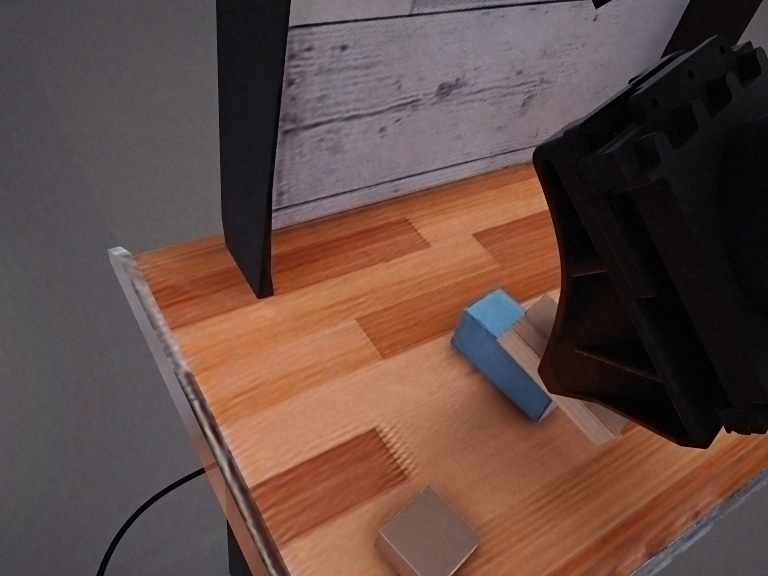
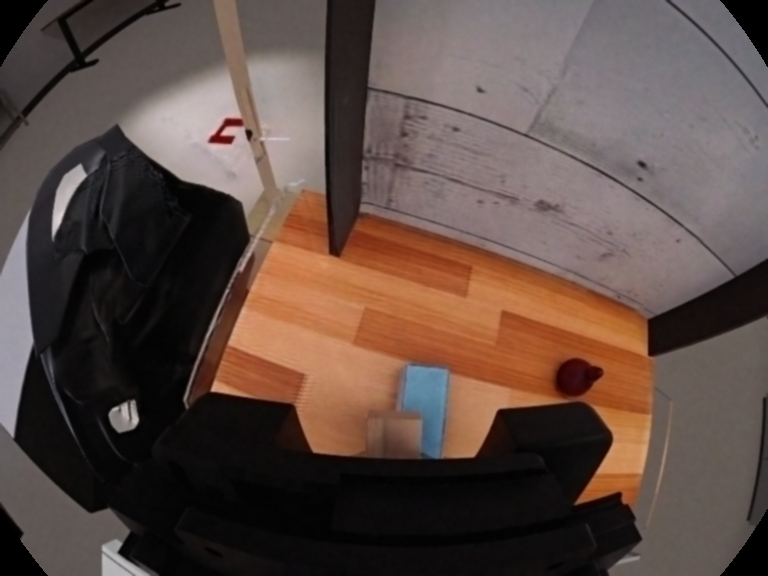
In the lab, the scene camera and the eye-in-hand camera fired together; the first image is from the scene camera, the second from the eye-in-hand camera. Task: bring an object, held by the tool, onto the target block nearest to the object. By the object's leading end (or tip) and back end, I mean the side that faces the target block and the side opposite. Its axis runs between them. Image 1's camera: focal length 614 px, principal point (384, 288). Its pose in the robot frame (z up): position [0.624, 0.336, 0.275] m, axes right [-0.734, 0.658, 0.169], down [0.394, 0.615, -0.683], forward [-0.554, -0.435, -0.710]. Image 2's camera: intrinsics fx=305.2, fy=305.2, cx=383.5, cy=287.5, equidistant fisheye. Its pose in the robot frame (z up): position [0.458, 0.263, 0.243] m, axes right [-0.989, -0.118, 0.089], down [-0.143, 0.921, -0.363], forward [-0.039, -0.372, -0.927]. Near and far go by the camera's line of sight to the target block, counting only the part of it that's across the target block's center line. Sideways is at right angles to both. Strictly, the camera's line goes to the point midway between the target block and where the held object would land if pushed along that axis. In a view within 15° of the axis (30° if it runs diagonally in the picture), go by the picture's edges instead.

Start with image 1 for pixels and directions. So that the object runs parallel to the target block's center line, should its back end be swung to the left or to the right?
Left

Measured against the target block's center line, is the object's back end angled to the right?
Yes

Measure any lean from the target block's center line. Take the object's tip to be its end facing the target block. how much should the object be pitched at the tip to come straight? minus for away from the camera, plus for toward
+10°

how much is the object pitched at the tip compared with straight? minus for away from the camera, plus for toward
-10°

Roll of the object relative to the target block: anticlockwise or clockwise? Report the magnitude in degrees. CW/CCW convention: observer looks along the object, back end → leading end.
Anticlockwise, 6°

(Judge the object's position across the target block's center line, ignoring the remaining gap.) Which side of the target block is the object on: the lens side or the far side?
the lens side

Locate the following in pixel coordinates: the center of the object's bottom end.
(562, 372)

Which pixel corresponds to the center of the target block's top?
(526, 334)

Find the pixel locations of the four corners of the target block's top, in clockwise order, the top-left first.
(462, 307), (498, 285), (592, 363), (558, 391)

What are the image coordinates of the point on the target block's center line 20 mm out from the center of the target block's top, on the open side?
(540, 307)

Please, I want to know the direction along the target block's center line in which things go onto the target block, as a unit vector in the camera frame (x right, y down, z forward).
[-0.17, 0.68, 0.71]

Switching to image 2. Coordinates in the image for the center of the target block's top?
(424, 413)

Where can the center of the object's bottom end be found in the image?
(392, 460)

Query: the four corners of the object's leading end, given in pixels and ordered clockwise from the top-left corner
(368, 409), (420, 410), (414, 504), (366, 502)

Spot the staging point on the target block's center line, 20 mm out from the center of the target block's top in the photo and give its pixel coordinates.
(432, 414)

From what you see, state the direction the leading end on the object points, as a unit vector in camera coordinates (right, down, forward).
[0.05, 0.11, 0.99]

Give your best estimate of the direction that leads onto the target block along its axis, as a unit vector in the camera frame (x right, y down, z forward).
[-0.09, 0.36, 0.93]

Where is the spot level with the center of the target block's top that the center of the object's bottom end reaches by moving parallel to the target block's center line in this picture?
(389, 456)

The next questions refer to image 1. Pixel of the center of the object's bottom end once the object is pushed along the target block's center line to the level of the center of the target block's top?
(549, 392)
